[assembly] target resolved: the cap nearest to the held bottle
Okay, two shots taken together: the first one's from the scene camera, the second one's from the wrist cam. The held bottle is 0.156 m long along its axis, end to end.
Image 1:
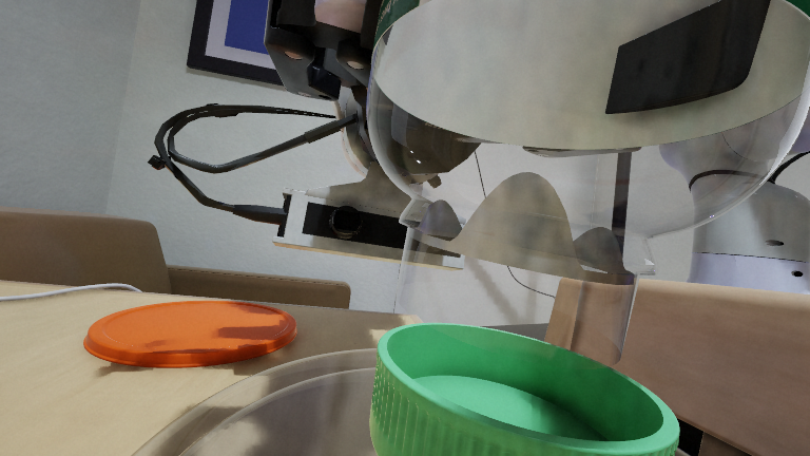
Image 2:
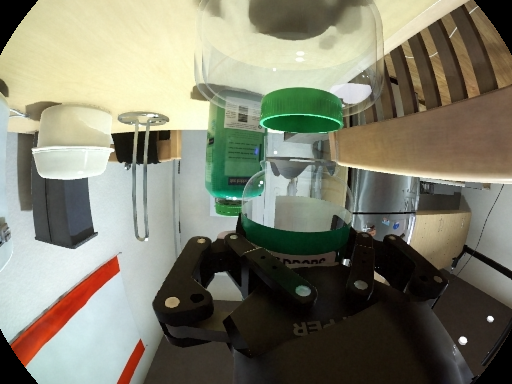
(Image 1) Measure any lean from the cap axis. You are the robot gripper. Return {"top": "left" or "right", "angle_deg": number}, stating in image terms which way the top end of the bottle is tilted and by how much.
{"top": "right", "angle_deg": 5}
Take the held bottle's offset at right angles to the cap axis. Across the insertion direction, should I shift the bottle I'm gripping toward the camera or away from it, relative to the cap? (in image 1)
I should shift it toward the camera.
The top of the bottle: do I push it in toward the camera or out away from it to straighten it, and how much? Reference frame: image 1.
Out away from the camera, 4 degrees
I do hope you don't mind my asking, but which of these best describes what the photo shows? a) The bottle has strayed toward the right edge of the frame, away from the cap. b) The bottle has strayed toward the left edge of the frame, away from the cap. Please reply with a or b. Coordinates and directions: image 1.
b
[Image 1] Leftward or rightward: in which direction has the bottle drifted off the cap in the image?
Leftward
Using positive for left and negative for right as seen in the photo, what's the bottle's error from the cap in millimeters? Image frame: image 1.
+3.4 mm
